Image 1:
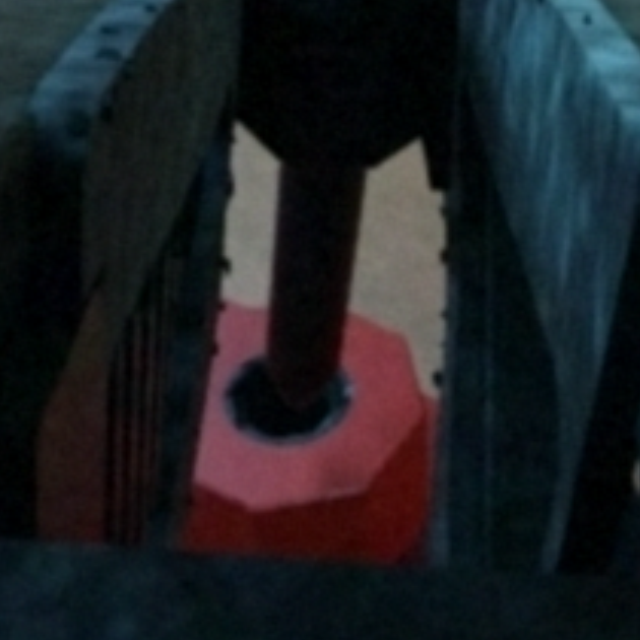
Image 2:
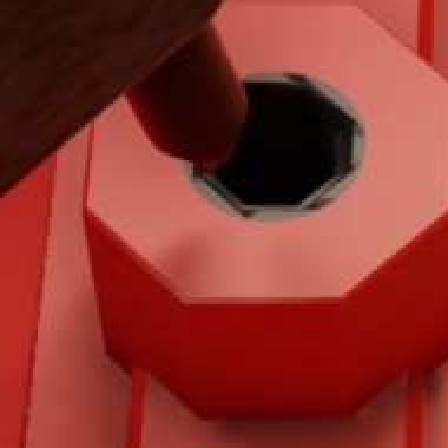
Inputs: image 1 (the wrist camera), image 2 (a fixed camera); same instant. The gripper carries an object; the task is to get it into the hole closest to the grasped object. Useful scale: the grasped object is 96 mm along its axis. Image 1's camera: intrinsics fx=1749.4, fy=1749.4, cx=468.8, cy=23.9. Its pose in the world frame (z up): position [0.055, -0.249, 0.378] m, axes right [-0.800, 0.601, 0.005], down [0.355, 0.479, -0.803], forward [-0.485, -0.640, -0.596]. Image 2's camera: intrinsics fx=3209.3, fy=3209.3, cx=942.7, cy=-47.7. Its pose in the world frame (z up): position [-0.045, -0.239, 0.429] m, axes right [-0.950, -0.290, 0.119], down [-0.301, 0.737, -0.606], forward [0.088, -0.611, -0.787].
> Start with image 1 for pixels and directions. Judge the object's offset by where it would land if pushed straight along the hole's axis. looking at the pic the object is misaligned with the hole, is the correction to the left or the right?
to the left

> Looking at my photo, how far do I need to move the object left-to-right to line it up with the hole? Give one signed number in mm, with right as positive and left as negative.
-1 mm

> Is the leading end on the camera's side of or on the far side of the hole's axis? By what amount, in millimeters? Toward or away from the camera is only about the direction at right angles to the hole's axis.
camera's side, 5 mm

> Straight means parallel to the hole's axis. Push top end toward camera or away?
away

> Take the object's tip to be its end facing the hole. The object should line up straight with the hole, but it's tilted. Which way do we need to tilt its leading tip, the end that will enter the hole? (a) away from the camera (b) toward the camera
b

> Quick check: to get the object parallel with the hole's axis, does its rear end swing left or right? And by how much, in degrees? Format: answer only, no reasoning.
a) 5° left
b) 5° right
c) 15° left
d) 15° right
a

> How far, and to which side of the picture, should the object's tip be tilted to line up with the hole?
5° to the right

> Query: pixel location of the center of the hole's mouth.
[287, 395]

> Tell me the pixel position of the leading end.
[298, 396]

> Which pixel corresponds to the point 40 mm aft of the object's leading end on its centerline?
[333, 80]

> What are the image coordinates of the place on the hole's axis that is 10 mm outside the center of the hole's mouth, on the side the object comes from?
[280, 311]

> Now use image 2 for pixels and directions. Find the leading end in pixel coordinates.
[213, 148]

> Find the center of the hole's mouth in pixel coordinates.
[273, 145]

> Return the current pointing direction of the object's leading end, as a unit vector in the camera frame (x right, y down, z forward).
[-0.02, 0.42, 0.91]

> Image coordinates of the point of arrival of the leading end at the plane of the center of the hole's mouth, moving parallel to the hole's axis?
[218, 196]

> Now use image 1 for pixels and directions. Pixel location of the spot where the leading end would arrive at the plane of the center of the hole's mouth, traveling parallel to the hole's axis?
[301, 438]

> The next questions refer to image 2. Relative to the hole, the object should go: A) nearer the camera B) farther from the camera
B

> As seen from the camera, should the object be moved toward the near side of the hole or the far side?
far
